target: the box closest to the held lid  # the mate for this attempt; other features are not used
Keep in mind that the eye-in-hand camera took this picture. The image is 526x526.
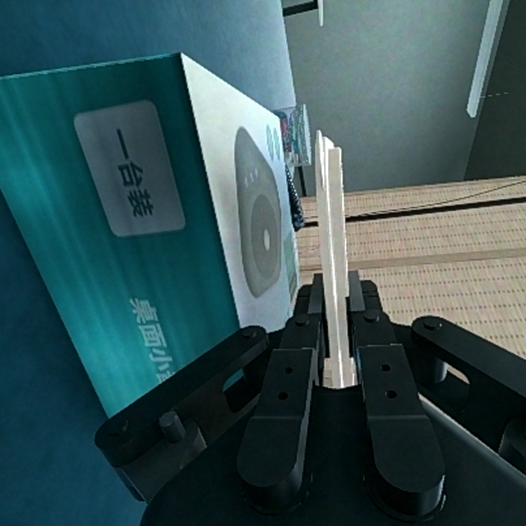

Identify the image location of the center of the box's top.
(274, 252)

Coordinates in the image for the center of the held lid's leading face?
(332, 253)

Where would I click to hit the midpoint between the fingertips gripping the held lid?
(337, 297)

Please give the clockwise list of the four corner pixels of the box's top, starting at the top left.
(180, 50), (278, 112), (303, 314), (269, 460)

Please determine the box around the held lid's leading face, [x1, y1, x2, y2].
[309, 133, 339, 441]

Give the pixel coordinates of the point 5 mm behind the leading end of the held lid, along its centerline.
(340, 252)

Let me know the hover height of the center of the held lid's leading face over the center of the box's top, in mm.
35 mm

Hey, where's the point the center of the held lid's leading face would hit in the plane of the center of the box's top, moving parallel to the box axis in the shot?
(279, 258)

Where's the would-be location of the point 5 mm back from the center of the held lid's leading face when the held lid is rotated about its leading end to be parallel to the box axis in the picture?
(340, 252)

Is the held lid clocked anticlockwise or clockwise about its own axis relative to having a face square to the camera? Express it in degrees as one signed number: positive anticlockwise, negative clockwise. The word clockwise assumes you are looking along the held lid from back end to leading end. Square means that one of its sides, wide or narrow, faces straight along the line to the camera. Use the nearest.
16

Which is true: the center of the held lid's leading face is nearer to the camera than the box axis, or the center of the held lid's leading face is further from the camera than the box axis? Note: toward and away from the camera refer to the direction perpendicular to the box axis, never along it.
Further

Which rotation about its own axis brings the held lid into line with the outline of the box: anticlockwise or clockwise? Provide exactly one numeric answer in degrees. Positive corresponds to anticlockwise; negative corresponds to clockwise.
0

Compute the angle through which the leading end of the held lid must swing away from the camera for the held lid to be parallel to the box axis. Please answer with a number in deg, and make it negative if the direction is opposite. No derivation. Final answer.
0
